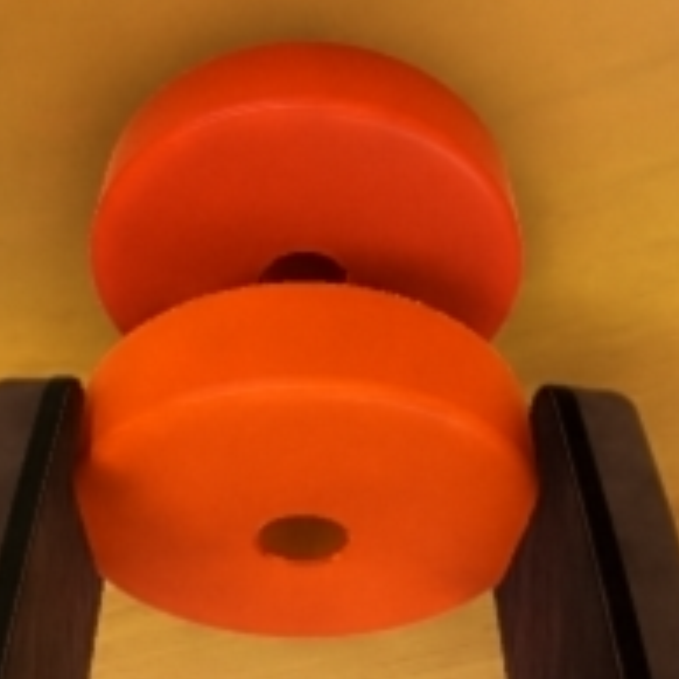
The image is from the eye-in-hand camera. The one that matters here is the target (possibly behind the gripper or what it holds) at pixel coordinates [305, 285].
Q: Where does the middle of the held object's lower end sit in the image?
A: (303, 439)

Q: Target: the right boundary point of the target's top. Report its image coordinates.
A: (523, 295)

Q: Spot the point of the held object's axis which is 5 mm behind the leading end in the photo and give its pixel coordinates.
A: (303, 490)

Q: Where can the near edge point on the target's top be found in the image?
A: (311, 99)

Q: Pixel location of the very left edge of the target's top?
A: (88, 281)

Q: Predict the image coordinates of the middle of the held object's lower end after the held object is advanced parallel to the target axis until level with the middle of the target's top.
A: (306, 339)

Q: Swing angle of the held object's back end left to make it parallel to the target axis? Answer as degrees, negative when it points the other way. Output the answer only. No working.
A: +1

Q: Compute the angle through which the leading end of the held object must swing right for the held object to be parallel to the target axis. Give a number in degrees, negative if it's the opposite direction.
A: +1

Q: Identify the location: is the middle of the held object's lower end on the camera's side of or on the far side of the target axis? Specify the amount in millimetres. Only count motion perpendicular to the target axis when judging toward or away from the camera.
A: 7 mm to the far side
